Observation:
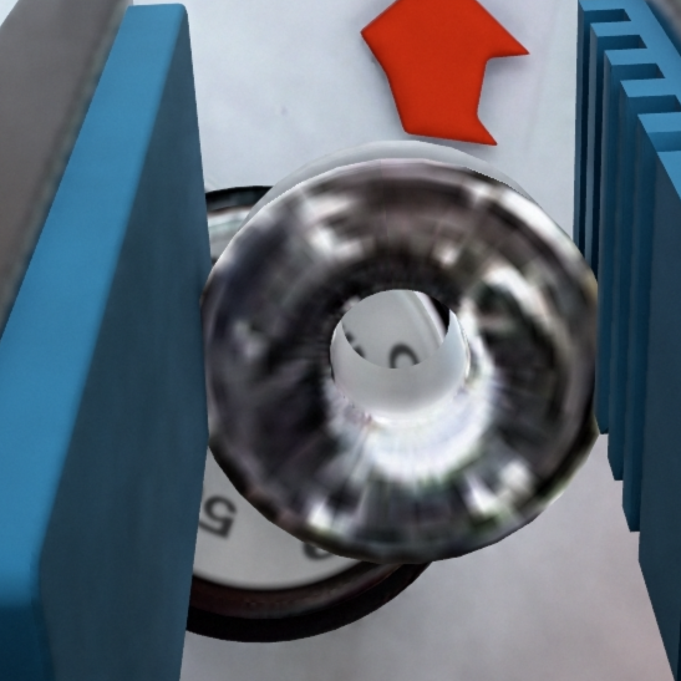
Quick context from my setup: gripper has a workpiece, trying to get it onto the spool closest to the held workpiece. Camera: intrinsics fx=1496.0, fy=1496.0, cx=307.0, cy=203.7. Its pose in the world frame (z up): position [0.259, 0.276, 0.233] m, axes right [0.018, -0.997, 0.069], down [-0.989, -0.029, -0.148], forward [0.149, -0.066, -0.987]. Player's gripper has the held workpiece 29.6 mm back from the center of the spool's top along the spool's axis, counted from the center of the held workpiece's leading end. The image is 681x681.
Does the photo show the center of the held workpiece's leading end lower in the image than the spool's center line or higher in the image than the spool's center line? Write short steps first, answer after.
Leading end at [395, 316], spool at [265, 406]
Gap along the axis ≈ 29.6 mm
Pushed straight on, it lands at [347, 344]
Its miss has a component of 62.7 px toward the top of the picture
Scale that way ≈ 13.0 px/mm
Offset = 62.7 / 13.0 = 4.8 mm
Final answer: Higher
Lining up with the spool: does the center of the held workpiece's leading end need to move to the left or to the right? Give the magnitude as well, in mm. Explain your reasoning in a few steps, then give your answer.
Leading end at [395, 316], spool at [265, 406]
Gap along the axis ≈ 29.6 mm
Pushed straight on, it lands at [347, 344]
Its miss has a component of 81.4 px to the right
Scale that way ≈ 12.89 px/mm
Offset = 81.4 / 12.89 = 6.3 mm
Final answer: 6.3 mm left
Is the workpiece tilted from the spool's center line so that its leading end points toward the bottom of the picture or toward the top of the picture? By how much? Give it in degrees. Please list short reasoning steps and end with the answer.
Leading end at [395, 316]
10 mm back along its center line: [400, 370]
If it were straight, that would be at [420, 302]
The difference has a component of 67.2 px toward the bottom of the picture
At about 19.38 px/mm, that's 67.2 / 19.38 = 3.5 mm
Its back end leans asin(3.5 / 10) = 20° that way, so its leading end points toward the top of the picture
Final answer: 20° up
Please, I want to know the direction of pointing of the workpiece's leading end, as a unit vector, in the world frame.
[0.35, -0.09, -0.93]
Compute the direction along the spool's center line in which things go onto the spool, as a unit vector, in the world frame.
[0.00, 0.00, -1.00]
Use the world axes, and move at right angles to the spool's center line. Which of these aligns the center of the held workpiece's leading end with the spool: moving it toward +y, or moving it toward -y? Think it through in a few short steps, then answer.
Move to the right ≈ -6.3 mm, along [0.02, -1.00, 0.00]
Move toward the bottom of the picture ≈ 4.8 mm, along [-1.00, -0.02, 0.00]
y: -6.3 × -1.0 + 4.8 × -0.02 = 6.2 mm
Final answer: +y
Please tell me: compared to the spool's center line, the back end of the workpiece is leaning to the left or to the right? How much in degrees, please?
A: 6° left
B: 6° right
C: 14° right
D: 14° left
A
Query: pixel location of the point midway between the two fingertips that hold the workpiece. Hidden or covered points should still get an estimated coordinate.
[388, 174]
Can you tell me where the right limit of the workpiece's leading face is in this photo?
[577, 322]
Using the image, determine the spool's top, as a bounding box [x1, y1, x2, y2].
[57, 203, 469, 617]
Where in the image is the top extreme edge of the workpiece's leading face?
[395, 137]
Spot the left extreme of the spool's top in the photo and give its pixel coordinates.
[56, 406]
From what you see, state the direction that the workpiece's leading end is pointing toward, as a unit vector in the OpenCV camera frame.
[0.03, -0.20, 0.98]
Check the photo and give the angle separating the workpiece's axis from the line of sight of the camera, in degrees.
16
